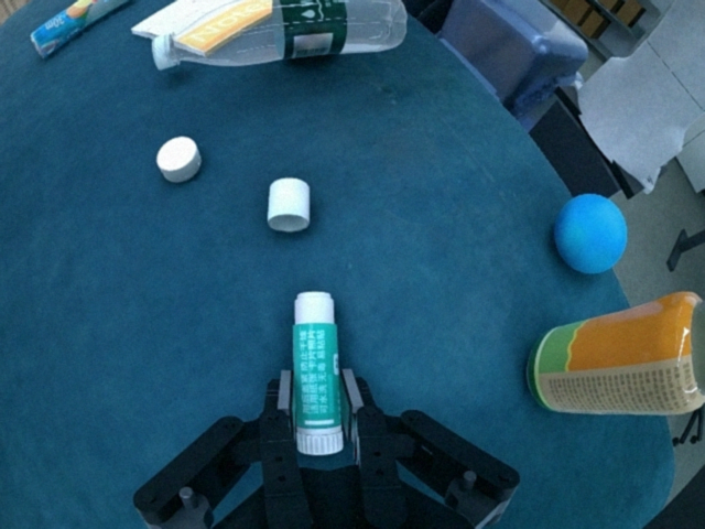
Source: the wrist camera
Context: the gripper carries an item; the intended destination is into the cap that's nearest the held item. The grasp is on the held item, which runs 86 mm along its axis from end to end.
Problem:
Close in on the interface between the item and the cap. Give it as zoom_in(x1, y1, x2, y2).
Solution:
zoom_in(110, 160, 450, 500)
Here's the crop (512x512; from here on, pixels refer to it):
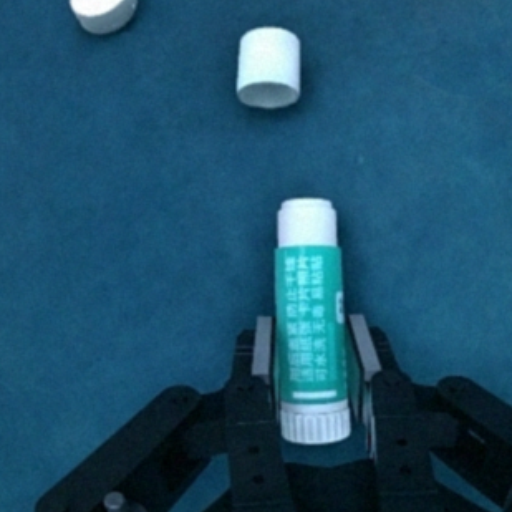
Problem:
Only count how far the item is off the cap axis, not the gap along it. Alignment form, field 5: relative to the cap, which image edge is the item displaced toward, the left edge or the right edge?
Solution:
Right edge
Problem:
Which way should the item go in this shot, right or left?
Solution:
It should go left.
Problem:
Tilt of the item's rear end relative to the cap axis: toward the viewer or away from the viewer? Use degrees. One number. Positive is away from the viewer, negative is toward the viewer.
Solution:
0
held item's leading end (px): [306, 203]
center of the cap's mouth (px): [268, 96]
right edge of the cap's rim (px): [295, 96]
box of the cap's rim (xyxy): [241, 83, 294, 106]
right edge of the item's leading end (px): [331, 203]
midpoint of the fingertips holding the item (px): [311, 346]
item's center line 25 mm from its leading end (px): [308, 271]
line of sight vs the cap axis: 65 degrees
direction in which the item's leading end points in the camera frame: [-0.05, -0.95, 0.30]
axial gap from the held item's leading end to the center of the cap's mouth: 44 mm
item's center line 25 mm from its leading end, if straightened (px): [308, 271]
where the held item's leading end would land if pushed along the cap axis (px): [305, 96]
